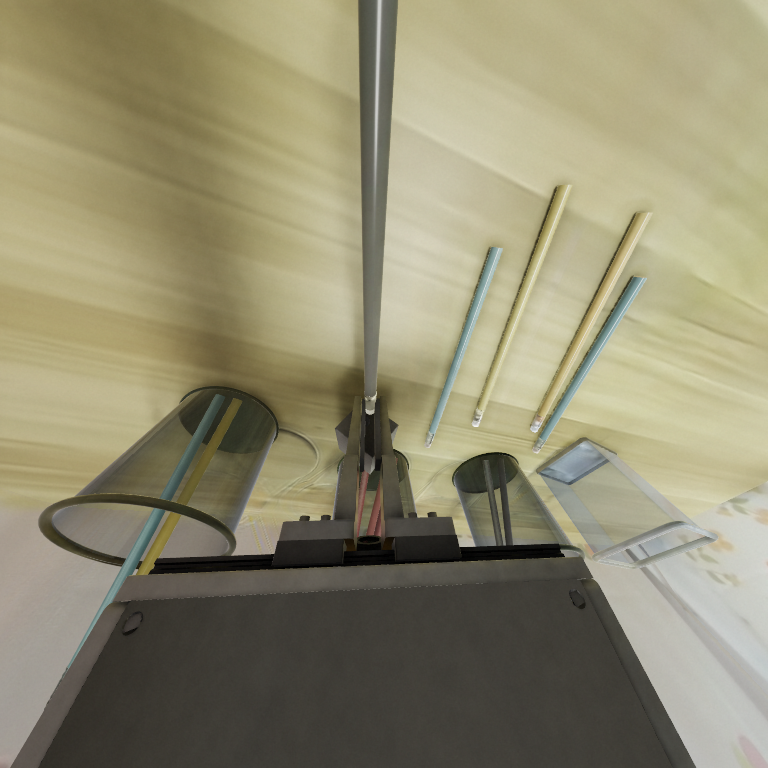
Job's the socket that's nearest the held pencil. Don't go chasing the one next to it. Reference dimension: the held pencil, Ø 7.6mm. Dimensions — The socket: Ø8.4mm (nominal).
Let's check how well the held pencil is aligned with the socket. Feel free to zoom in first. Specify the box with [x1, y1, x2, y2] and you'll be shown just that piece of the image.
[300, 350, 400, 450]
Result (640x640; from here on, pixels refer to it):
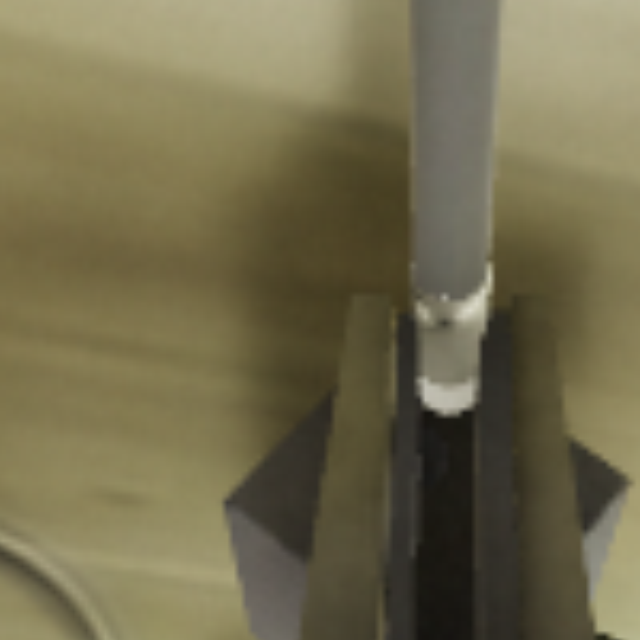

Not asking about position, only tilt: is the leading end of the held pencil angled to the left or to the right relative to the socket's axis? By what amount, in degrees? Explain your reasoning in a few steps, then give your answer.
Leading end at (448,389)
50 mm back along its center line: (454,77)
If it were straight, that would be at (474,82)
The difference has a component of 19.6 px to the left
At about 12.58 px/mm, that's 19.6 / 12.58 = 1.6 mm
Its rear end leans asin(1.6 / 50) = 2° that way, so its leading end points to the right
=> right, 2°
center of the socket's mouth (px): (413,456)
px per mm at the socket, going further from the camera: 7.7
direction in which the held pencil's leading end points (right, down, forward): [-0.06, 0.59, 0.80]
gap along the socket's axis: 18.0 mm
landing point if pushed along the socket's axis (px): (442,463)
